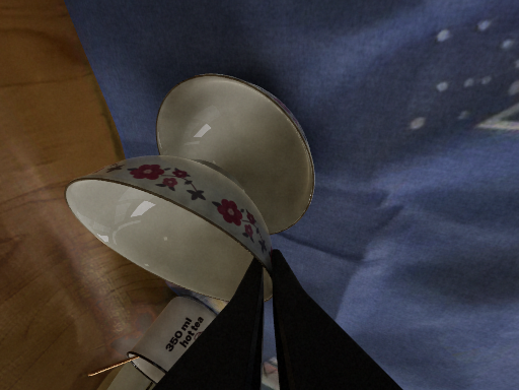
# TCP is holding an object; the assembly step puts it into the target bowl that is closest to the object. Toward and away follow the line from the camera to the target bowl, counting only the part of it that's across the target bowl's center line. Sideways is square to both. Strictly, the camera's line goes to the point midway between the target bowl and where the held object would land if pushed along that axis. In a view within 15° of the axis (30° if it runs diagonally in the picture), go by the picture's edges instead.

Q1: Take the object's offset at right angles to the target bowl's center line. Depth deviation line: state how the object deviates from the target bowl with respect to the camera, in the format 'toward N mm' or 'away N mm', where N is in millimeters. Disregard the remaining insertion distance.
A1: away 5.3 mm

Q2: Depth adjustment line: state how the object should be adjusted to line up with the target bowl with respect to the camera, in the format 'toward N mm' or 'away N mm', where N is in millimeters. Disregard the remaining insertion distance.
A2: toward 5.3 mm

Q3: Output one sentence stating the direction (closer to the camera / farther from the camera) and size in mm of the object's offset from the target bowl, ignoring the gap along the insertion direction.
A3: The object is 5.3 mm farther from the camera.

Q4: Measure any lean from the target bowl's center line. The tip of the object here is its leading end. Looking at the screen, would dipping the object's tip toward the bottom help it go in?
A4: Yes
